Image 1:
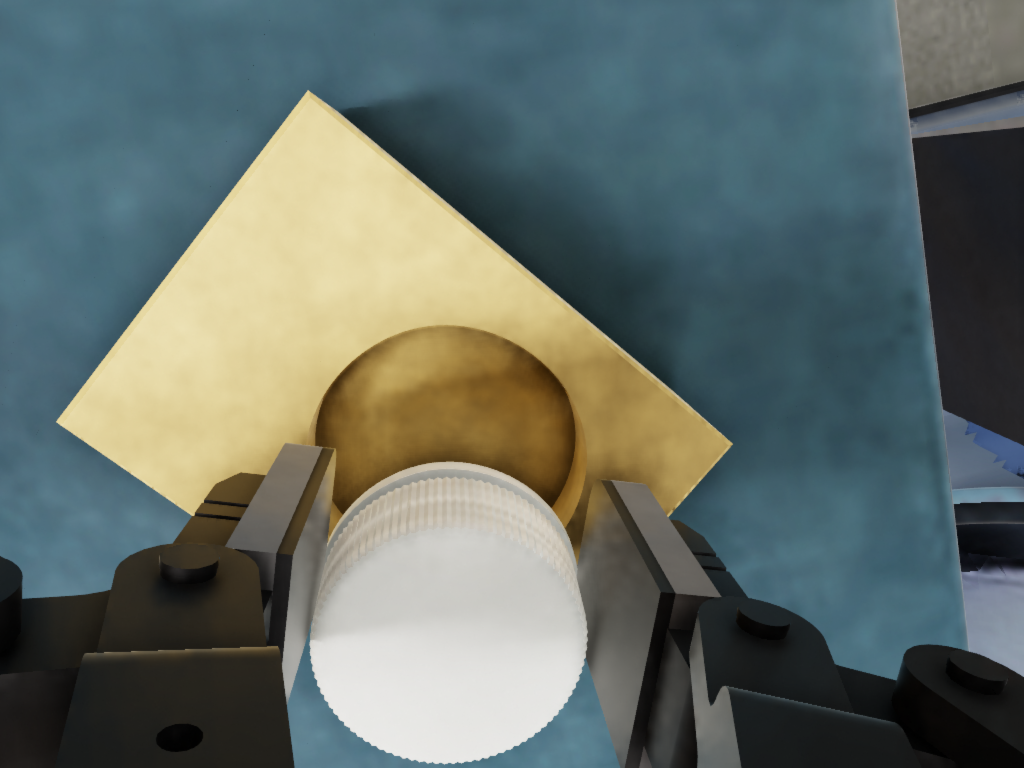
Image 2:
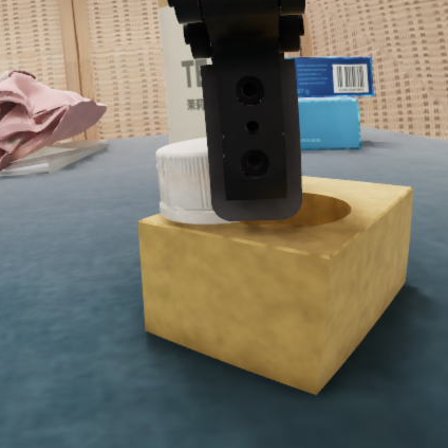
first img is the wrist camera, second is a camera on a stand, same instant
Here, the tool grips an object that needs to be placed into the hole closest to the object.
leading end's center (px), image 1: (449, 579)
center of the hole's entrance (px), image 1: (447, 464)
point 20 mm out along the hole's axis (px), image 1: (448, 514)
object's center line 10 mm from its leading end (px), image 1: (450, 615)
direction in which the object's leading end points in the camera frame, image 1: [-0.08, -0.28, 0.96]
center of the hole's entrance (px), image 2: (282, 207)
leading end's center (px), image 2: (224, 205)
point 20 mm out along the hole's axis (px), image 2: (281, 139)
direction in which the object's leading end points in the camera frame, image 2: [0.15, 0.97, 0.20]
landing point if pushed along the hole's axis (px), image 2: (224, 210)
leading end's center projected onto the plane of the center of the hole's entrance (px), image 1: (449, 575)
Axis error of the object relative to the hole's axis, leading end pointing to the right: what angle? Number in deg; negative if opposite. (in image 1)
0
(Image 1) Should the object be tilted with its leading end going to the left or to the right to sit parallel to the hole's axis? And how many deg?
0°
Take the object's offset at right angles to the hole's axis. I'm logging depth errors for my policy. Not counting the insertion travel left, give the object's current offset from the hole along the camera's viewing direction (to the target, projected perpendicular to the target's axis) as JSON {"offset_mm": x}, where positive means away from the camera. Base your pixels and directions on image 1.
{"offset_mm": 17.5}
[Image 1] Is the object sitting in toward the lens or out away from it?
out
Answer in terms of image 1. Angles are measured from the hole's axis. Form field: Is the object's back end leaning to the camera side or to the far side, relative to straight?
The back end leans 4° to the far side.
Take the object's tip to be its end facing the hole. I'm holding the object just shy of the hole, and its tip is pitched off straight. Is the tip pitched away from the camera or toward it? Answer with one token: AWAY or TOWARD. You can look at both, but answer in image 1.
TOWARD
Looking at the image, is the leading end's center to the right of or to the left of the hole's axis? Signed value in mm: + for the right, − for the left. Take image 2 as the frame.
-17.4
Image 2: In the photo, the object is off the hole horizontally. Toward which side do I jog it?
The right side
